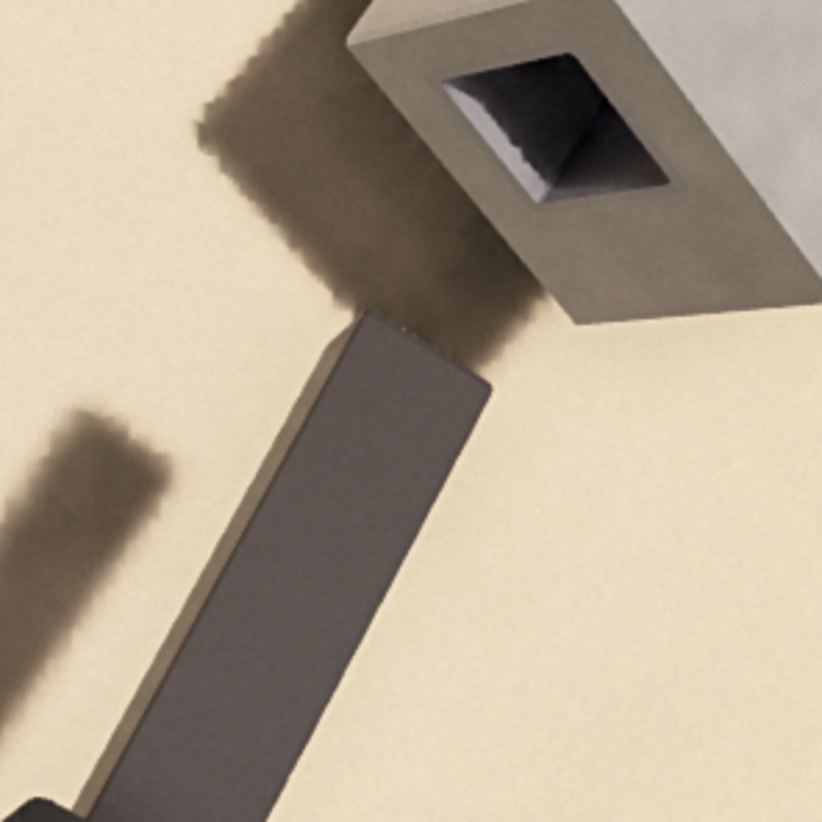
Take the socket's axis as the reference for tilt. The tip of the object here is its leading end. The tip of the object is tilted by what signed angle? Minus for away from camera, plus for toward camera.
+11°
